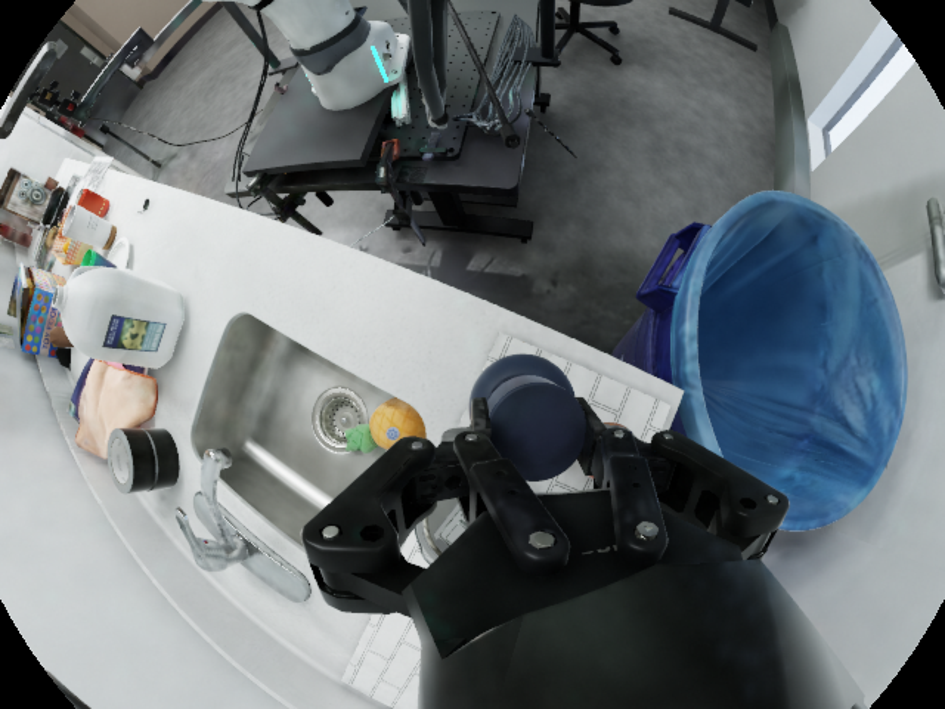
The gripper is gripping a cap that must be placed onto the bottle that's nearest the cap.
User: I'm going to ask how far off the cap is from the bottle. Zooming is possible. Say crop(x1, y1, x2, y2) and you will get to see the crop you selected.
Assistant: crop(460, 320, 620, 480)
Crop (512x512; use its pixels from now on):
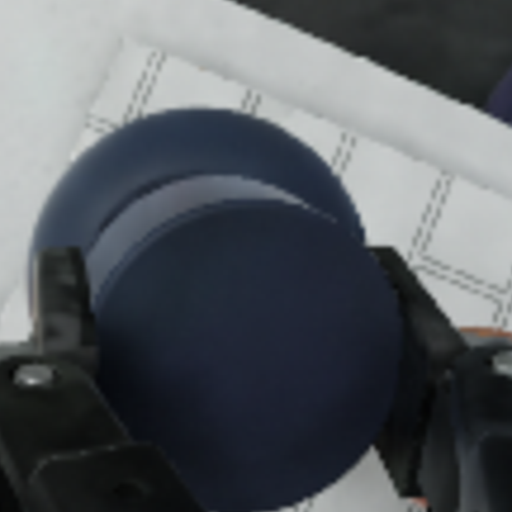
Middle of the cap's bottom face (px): [214, 316]
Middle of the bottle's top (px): [192, 281]
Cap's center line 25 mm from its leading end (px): [243, 359]
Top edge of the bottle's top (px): [191, 171]
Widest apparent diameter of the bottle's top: 218 px
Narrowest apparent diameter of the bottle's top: 214 px
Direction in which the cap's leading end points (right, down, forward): [-0.01, -0.05, 1.00]
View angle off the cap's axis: 15.7 degrees
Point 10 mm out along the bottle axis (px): [190, 281]
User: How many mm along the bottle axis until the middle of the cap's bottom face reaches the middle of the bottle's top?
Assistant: Hard to tell when looking along the axis: roughly 12 to 33 mm. A side view would help.
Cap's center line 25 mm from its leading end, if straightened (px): [212, 323]
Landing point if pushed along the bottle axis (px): [215, 310]
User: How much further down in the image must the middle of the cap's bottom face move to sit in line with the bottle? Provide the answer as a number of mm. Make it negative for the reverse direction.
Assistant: -5.1
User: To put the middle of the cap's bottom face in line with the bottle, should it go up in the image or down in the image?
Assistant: Up
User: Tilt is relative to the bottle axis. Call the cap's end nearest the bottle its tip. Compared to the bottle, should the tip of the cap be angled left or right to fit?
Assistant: Right.
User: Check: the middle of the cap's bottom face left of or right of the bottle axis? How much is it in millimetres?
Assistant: Right, 3.8 mm
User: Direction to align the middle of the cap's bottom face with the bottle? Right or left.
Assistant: Left
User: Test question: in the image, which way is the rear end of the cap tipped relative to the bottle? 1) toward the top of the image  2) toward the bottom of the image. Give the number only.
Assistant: 2
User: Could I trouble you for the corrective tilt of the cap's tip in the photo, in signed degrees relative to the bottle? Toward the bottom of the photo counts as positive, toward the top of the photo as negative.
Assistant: +10.7°
